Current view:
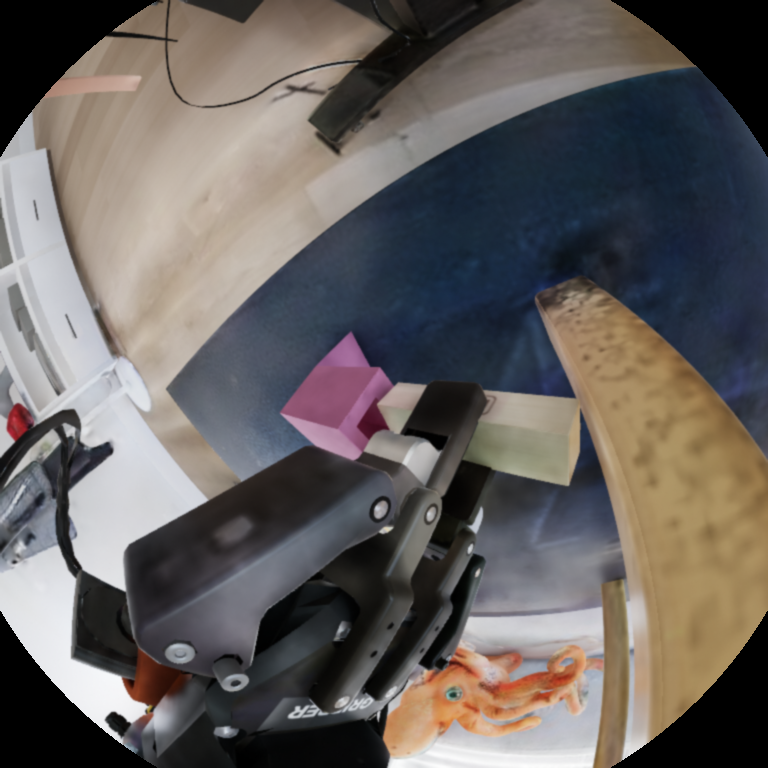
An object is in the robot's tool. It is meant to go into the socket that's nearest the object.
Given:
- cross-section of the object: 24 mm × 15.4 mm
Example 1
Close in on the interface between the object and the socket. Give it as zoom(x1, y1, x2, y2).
zoom(330, 260, 610, 540)
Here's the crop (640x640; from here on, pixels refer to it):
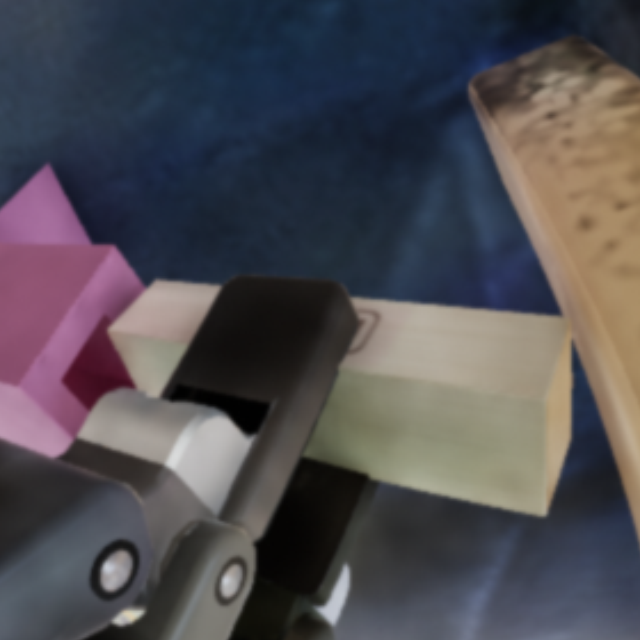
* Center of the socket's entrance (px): [116, 384]
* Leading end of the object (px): [155, 352]
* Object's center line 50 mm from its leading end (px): [396, 395]
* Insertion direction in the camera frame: [-0.72, -0.05, 0.70]
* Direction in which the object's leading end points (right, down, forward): [-0.69, -0.07, 0.72]
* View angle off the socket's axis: 46°
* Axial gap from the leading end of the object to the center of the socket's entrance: 6.0 mm
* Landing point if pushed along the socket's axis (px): [132, 349]
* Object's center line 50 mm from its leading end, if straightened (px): [401, 388]
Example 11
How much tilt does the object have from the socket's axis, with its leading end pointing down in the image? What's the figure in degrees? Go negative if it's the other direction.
-1
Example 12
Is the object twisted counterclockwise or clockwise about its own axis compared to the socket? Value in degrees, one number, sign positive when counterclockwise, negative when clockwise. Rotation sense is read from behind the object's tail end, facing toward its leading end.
-12
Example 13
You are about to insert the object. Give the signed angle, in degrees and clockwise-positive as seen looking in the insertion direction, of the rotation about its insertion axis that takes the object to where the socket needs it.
-12°
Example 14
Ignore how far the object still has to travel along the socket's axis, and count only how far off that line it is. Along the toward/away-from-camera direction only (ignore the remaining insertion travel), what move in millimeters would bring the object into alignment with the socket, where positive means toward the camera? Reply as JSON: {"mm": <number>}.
{"mm": 2.6}
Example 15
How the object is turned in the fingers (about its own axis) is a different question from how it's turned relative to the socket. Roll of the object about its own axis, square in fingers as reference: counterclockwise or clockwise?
Clockwise
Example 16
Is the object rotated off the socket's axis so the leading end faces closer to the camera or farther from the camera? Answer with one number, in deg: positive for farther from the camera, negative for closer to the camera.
1
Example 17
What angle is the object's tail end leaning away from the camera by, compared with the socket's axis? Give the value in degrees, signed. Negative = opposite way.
-1
